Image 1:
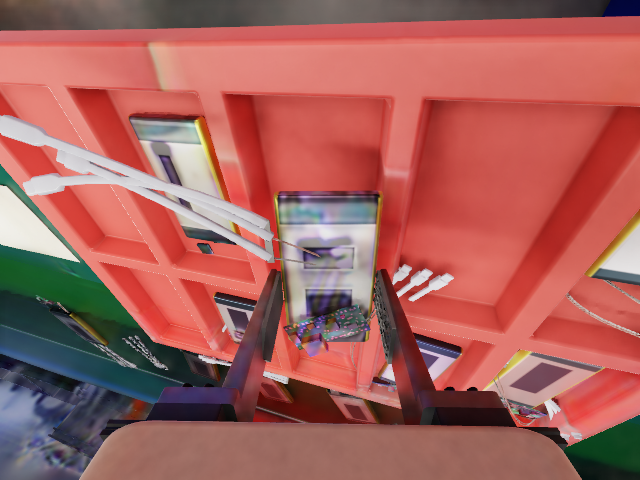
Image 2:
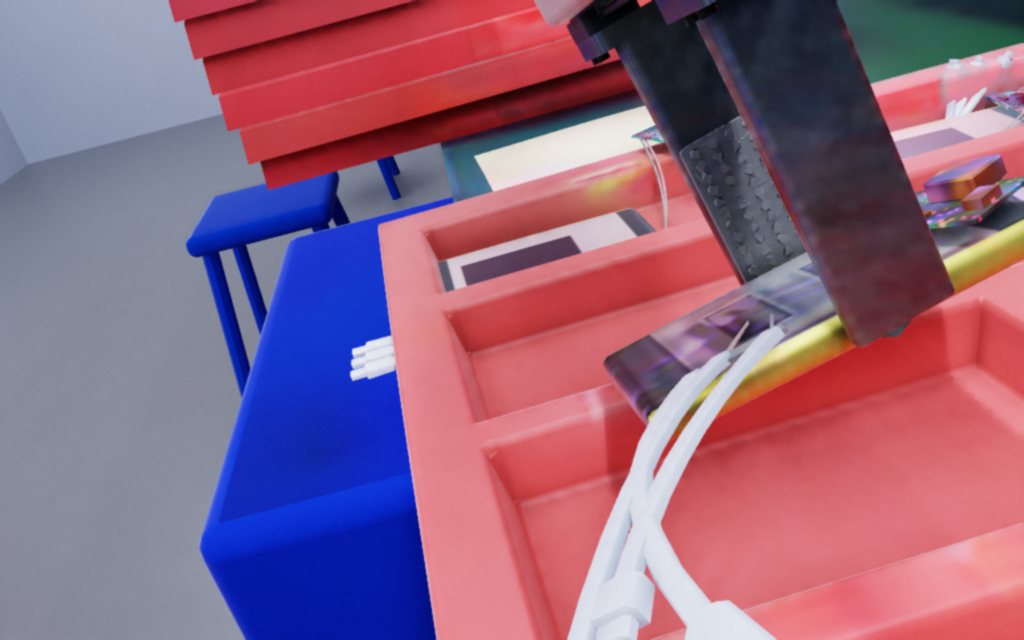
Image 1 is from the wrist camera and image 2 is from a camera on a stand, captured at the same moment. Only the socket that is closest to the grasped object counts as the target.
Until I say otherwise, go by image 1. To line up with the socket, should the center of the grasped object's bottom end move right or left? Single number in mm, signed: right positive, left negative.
-21.4
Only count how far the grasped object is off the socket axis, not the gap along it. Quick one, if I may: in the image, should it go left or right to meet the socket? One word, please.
left
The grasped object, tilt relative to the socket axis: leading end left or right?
Left
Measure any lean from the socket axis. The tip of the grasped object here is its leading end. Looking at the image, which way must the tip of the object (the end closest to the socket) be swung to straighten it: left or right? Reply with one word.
right
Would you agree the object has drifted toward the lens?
No
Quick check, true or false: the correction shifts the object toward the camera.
True
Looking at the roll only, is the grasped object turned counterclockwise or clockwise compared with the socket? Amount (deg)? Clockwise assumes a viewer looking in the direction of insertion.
0.2° counterclockwise
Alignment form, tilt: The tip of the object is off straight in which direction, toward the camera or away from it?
The tip is off straight by 15.6° away from the camera.
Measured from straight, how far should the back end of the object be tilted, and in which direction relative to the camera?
15.6°, away from the camera
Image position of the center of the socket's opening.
(312, 224)
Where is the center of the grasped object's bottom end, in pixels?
(328, 271)
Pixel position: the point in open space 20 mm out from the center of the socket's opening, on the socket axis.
(303, 244)
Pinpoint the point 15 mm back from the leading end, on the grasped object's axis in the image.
(328, 286)
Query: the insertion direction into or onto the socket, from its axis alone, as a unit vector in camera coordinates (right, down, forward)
[0.27, -0.66, 0.70]
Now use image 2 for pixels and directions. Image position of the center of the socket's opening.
(807, 449)
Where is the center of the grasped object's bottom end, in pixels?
(816, 320)
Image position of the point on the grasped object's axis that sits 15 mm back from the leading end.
(796, 272)
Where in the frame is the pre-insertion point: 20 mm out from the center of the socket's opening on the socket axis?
(802, 388)
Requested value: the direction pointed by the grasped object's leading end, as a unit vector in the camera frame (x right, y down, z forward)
[0.45, 0.86, 0.23]
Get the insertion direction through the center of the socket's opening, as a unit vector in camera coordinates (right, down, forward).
[0.22, 0.86, 0.46]
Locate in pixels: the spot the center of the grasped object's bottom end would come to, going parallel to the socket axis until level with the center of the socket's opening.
(822, 400)
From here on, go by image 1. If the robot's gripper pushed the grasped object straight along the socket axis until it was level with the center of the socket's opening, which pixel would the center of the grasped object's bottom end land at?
(337, 243)
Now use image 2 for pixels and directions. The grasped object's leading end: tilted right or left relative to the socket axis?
Right
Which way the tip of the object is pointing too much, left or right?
It points too much to the right.
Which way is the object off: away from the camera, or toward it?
away
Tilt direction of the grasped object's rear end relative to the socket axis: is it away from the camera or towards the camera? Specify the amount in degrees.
7.8° away
